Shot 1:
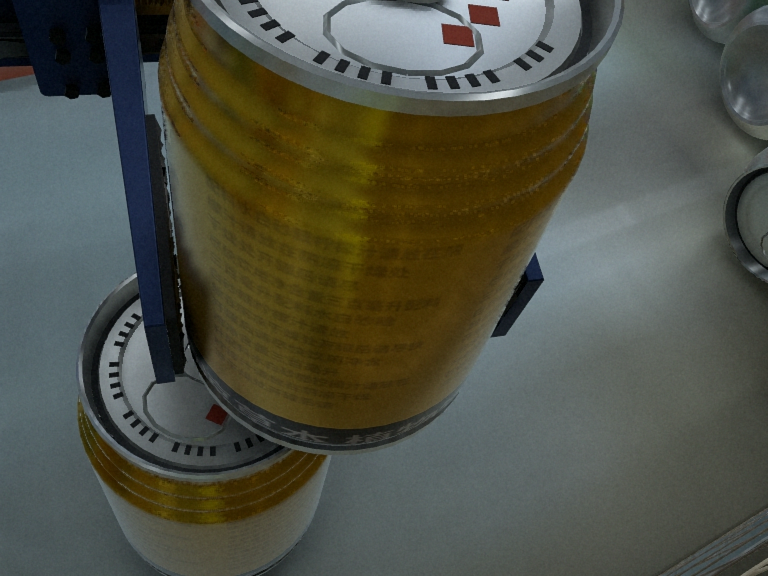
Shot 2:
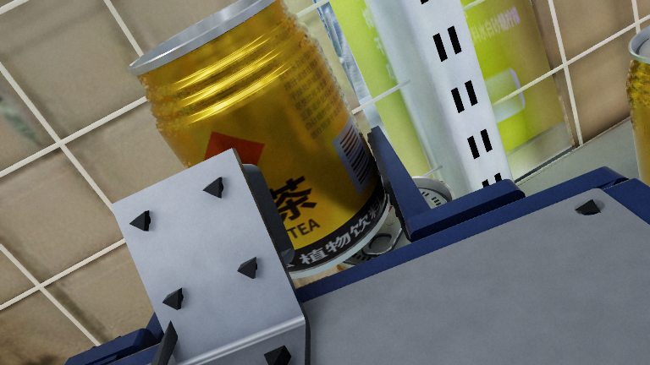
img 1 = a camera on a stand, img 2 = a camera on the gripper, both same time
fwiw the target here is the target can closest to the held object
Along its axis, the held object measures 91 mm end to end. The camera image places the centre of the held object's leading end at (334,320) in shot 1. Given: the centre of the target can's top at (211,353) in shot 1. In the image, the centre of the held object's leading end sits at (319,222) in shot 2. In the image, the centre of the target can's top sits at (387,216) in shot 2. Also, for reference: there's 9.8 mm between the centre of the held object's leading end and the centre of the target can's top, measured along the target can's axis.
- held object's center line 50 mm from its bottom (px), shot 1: (363,166)
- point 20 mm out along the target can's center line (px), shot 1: (208,307)
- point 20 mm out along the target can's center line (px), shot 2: (369,179)
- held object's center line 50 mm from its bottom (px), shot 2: (262,125)
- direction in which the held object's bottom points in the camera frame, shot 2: [0.43, 0.78, 0.46]
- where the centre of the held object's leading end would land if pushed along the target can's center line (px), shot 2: (329,238)
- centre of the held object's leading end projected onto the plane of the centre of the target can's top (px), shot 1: (330,341)

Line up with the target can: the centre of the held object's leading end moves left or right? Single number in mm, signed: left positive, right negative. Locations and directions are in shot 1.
27.1

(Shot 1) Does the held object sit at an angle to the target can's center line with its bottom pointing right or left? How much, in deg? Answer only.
0°

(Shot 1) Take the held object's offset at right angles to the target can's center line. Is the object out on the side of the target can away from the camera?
Yes

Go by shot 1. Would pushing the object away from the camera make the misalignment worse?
Yes

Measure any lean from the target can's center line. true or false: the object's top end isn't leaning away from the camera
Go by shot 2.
true

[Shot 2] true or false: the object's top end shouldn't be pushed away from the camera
false
